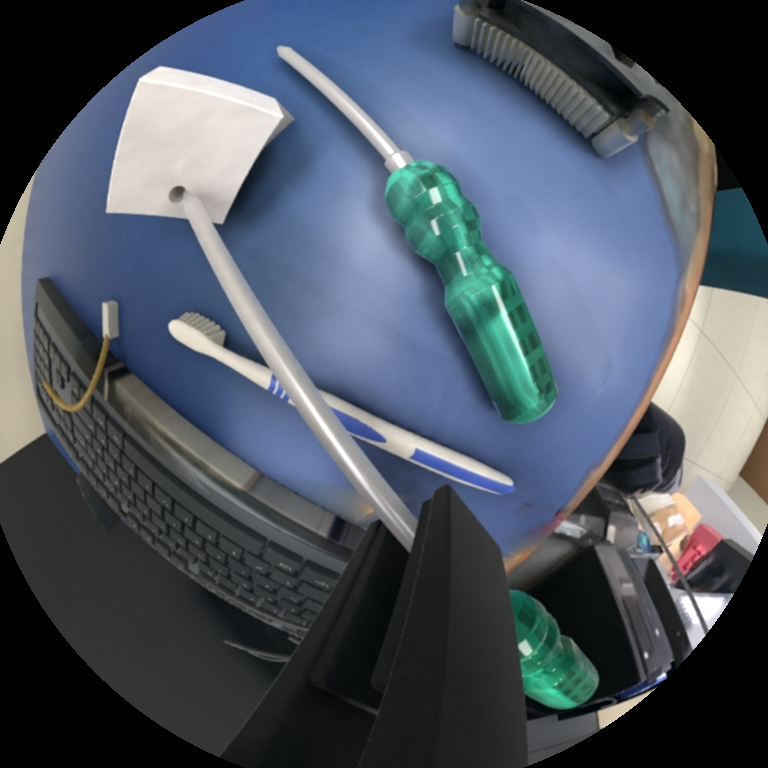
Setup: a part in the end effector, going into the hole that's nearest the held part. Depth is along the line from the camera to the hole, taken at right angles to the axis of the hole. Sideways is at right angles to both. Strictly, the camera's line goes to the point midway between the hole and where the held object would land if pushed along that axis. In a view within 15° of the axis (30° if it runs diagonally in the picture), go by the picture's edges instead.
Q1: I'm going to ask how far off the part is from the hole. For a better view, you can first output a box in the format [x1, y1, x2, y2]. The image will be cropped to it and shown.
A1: [130, 170, 230, 270]
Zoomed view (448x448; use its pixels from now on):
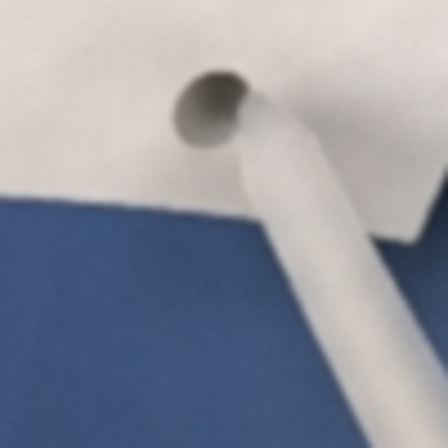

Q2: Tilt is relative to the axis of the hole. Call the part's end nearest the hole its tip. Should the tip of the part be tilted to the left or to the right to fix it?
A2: The tip should be tilted to the right.

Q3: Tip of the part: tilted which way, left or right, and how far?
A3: 17.5° to the left

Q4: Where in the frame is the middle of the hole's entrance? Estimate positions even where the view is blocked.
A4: (212, 110)

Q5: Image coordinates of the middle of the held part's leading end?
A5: (250, 102)

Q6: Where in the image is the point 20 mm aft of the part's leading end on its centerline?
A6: (317, 228)

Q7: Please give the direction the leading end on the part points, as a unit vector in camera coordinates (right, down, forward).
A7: [-0.61, -0.79, 0.06]

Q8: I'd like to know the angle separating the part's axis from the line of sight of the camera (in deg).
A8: 31.4°

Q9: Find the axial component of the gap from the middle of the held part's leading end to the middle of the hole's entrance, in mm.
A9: 1.5 mm

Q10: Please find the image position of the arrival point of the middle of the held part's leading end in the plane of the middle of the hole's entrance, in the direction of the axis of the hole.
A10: (252, 92)

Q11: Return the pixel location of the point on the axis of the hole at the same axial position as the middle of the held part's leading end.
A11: (210, 119)
